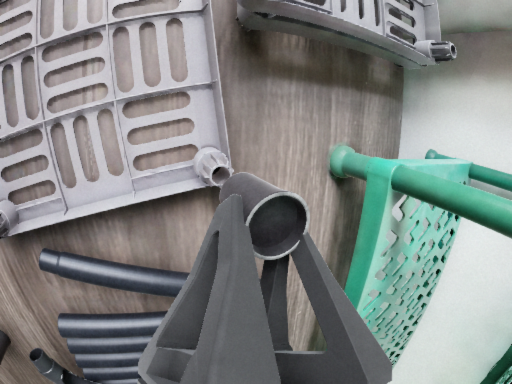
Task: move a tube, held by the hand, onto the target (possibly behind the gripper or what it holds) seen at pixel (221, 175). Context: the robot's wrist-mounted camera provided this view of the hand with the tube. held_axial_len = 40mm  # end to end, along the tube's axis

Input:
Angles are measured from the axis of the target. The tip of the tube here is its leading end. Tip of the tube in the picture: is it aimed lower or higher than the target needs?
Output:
higher
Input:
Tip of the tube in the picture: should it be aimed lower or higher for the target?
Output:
lower
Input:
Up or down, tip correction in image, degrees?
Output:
Down 1.5°
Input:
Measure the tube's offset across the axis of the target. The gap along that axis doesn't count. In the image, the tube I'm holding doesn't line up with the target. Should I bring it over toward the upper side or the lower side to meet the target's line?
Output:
upper
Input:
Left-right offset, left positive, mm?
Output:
-2.0 mm
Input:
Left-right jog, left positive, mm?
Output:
2.0 mm
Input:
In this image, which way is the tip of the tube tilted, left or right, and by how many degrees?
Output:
Left, 2.7 degrees
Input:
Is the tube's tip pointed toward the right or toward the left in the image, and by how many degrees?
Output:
Toward the left, 2.7°
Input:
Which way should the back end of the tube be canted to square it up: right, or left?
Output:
It should be canted left.
